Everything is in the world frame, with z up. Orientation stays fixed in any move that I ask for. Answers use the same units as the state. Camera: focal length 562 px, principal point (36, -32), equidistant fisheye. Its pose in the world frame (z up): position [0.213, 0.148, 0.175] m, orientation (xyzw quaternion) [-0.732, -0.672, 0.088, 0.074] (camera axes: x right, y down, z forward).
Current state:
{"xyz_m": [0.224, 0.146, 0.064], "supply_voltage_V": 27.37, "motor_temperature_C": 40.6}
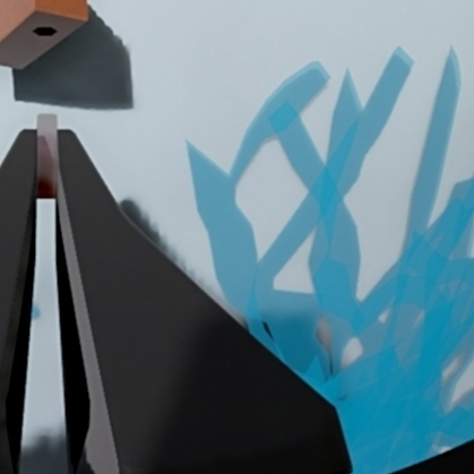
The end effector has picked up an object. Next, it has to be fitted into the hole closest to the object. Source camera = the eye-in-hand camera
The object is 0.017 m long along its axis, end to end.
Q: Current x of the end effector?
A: 0.224

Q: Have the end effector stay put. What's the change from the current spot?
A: [0.000, 0.000, 0.000]

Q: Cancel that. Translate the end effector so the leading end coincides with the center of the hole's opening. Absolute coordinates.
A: [0.206, 0.147, 0.056]
